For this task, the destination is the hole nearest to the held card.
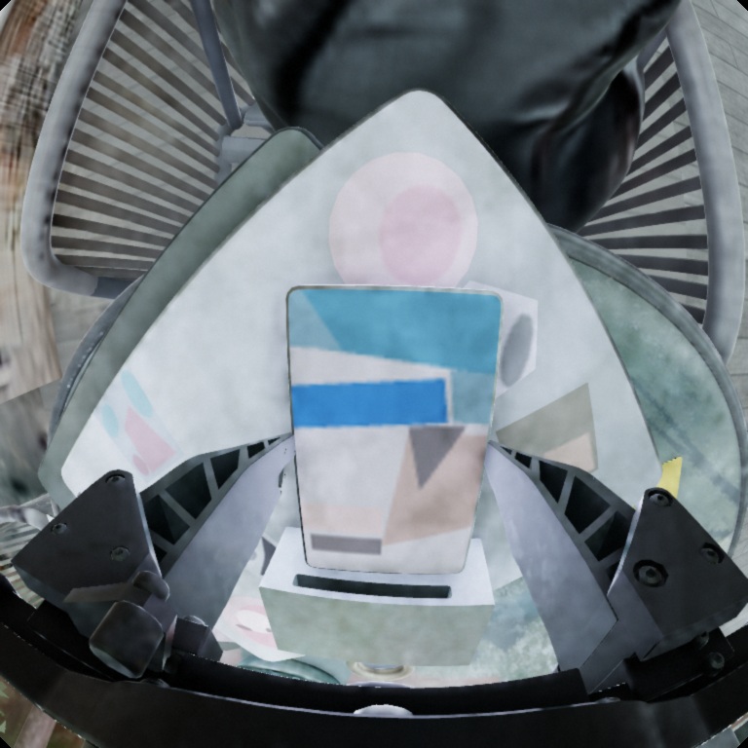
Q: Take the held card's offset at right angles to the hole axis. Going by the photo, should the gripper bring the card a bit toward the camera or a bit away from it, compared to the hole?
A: A bit toward the camera, 5.9 mm.

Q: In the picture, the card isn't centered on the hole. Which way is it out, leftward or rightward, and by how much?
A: Rightward, 4.8 mm

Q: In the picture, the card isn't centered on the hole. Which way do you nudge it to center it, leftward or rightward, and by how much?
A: Leftward, 4.8 mm

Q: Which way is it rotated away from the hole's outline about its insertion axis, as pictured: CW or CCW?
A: CCW

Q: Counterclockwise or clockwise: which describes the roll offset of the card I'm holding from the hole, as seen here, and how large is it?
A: Counterclockwise, 2°.

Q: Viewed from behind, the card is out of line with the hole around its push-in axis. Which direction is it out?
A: Counterclockwise
